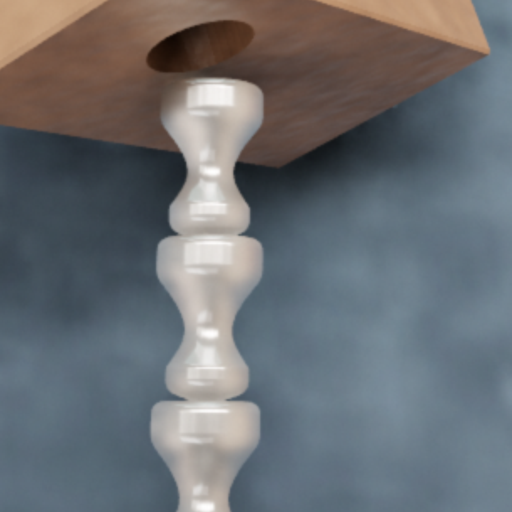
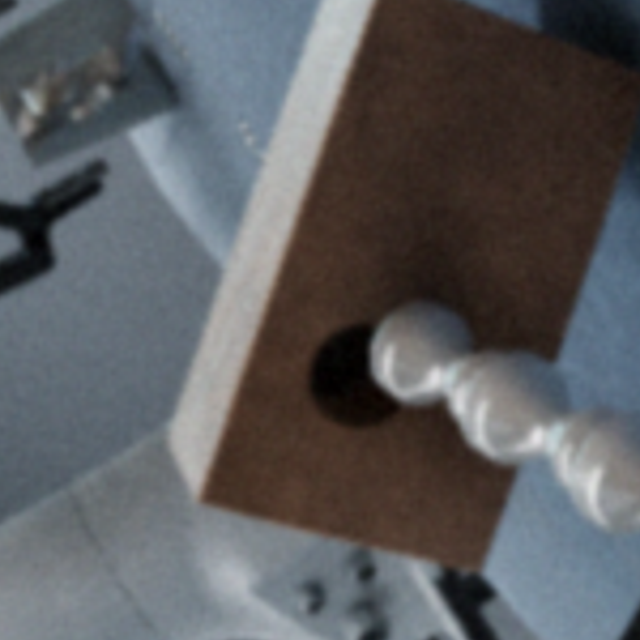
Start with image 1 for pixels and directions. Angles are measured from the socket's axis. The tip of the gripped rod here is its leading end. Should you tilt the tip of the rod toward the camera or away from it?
away
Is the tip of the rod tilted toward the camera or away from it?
toward
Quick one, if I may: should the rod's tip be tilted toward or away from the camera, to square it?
Away
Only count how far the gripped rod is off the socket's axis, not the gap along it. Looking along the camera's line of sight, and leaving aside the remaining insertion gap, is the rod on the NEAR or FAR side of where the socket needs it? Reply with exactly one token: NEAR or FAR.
FAR
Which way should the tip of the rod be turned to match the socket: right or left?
Left
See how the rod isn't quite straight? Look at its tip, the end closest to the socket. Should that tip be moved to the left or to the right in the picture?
Left
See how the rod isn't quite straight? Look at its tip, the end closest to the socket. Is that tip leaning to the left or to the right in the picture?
Right
